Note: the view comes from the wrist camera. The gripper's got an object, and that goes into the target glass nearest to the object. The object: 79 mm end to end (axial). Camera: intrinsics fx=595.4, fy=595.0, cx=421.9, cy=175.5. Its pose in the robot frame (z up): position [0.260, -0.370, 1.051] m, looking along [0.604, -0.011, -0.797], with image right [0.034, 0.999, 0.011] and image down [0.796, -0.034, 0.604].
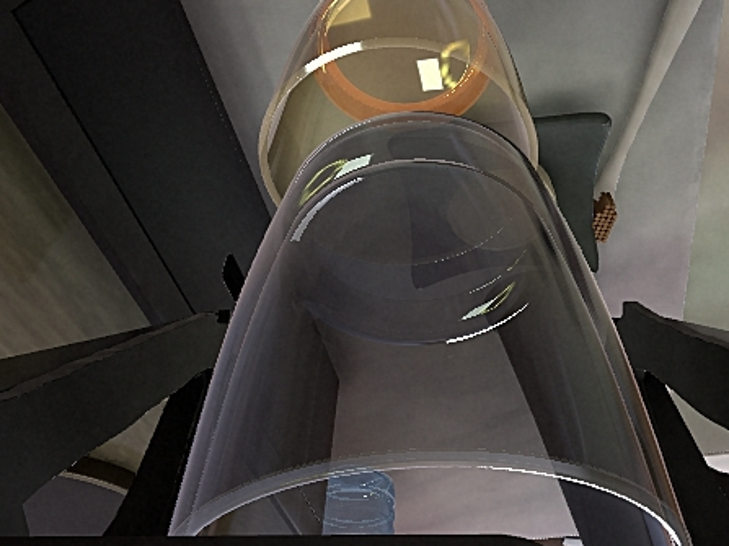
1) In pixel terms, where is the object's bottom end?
(416, 218)
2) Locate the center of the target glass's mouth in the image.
(399, 168)
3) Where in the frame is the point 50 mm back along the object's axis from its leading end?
(422, 404)
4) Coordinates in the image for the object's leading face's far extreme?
(414, 305)
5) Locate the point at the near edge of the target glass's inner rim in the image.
(399, 46)
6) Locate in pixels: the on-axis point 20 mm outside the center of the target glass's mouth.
(397, 220)
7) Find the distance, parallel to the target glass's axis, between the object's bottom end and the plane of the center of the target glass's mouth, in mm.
15 mm
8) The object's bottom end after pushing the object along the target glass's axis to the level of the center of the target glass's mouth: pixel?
(416, 182)
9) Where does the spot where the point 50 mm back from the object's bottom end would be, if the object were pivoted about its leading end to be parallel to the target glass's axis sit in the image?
(417, 407)
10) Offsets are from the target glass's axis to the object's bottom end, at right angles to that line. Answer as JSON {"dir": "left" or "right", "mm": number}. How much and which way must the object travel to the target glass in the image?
{"dir": "left", "mm": 5}
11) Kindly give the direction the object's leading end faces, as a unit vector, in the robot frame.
[0.02, -0.02, -1.00]
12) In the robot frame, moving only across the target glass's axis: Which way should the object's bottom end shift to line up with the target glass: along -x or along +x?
-x
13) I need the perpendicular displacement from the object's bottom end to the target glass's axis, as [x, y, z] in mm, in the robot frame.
[-4.5, -4.3, 0.0]
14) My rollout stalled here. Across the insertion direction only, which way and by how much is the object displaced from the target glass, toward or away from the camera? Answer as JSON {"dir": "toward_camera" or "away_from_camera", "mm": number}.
{"dir": "away_from_camera", "mm": 4}
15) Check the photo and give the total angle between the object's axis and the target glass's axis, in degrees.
1.3 deg
